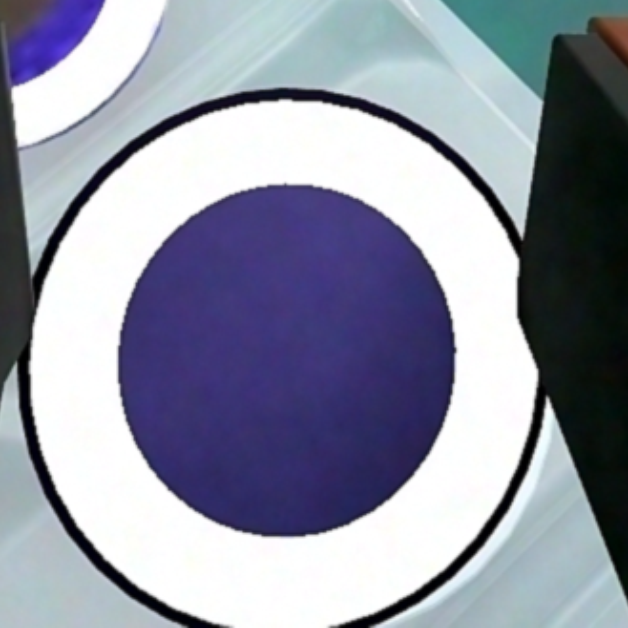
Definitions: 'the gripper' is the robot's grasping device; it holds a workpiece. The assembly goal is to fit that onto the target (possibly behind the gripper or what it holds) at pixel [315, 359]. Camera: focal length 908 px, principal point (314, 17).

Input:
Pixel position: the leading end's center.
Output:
(287, 348)
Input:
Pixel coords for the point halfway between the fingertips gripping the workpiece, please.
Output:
(286, 174)
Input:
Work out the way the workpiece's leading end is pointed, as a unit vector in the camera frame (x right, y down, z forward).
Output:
[-0.07, 0.15, 0.99]
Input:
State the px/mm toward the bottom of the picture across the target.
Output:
10.7
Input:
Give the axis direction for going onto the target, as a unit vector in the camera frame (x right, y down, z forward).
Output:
[0.12, 0.39, 0.91]
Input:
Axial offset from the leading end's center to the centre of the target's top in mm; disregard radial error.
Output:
Hard to tell when looking along the axis: roughly 11 to 22 mm. A side view would settle it.
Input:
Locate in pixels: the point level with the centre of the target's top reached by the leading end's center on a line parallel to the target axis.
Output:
(311, 357)
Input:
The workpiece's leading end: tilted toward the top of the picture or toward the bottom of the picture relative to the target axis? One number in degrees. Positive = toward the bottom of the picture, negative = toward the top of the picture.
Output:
-14
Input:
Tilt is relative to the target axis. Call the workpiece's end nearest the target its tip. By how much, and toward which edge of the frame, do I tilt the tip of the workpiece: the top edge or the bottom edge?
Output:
14° toward the bottom edge
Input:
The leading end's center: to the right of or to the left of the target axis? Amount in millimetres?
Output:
left, 0.4 mm
